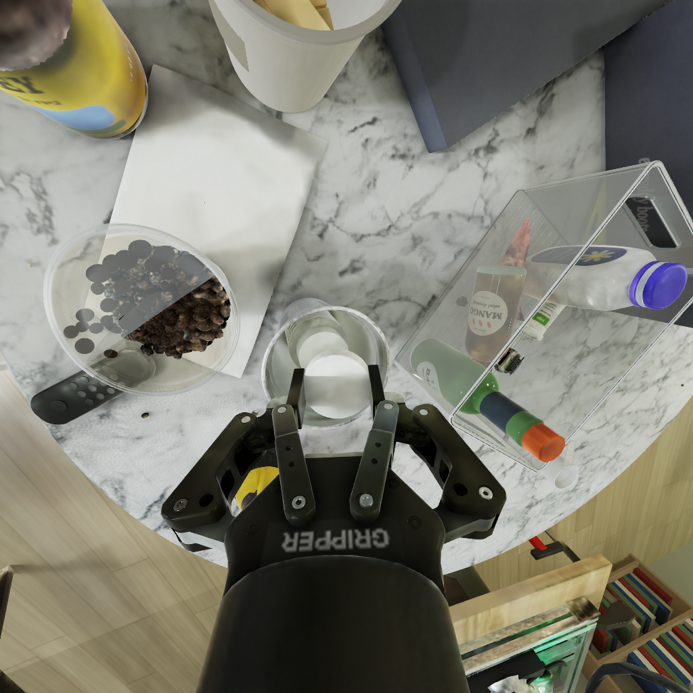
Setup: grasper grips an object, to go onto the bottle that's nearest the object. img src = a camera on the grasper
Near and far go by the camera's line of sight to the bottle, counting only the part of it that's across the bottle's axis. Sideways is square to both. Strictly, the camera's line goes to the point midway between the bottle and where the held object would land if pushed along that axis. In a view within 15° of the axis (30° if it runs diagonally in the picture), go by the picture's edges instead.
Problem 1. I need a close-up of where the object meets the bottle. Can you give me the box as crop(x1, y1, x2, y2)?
crop(270, 310, 390, 430)
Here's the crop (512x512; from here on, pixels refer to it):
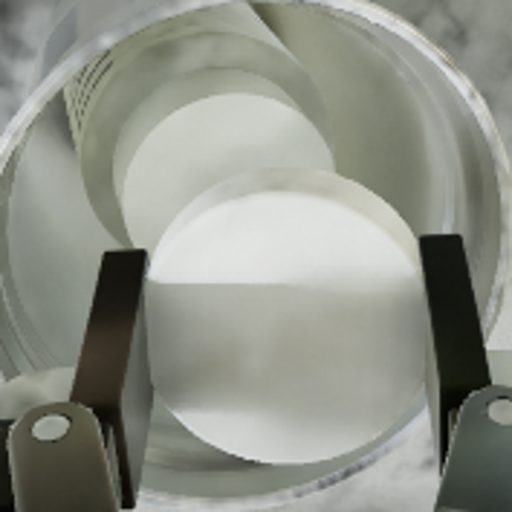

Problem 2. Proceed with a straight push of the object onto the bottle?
Not yet. Tilt the object's rear end 12 deg to the right and 9 deg away from the viewer, pivoting on its leading end. Shift the object 0.7 mm to the left and 6.5 mm toward the viewer. Then guide it straight on.

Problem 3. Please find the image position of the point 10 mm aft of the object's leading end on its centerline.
(286, 326)

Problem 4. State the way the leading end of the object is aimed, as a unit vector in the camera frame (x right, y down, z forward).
[0.01, -0.29, 0.96]

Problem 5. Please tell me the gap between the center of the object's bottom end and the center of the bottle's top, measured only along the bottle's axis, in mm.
33.5 mm

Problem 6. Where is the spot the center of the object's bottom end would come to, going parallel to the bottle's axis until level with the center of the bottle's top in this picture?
(249, 223)

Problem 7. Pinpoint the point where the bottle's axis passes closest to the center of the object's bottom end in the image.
(269, 272)

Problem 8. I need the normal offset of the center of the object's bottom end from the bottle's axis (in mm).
6.5 mm
